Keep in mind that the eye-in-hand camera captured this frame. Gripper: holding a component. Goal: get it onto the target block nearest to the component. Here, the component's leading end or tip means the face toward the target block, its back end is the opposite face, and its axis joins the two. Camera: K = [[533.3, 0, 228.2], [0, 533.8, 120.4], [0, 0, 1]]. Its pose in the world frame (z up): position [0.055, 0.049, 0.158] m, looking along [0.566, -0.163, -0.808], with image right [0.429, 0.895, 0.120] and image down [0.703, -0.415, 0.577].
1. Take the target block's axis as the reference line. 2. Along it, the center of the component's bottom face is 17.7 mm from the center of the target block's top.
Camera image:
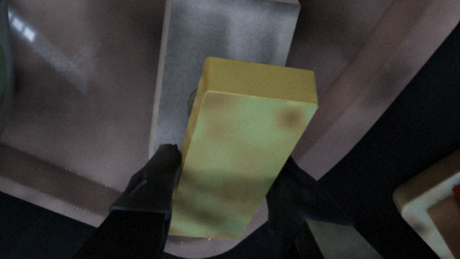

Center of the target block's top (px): (218, 109)
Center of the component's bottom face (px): (226, 151)
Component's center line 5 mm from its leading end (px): (226, 167)
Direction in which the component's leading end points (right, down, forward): [0.00, -0.82, 0.57]
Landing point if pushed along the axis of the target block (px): (219, 115)
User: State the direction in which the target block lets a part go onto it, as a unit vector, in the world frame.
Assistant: [0.00, 0.00, -1.00]
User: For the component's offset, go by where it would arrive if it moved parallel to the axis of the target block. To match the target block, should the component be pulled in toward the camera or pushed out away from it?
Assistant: Pulled in
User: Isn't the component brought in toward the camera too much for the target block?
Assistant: No
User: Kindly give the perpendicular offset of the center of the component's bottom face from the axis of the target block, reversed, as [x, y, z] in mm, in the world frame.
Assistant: [-1.9, 0.7, 0.0]
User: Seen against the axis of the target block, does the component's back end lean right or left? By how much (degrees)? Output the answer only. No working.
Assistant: Left, 8.9 deg
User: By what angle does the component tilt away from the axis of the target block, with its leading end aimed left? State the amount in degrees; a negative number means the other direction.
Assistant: -8.9
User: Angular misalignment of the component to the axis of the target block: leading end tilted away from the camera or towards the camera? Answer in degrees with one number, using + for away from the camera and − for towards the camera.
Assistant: -18.8
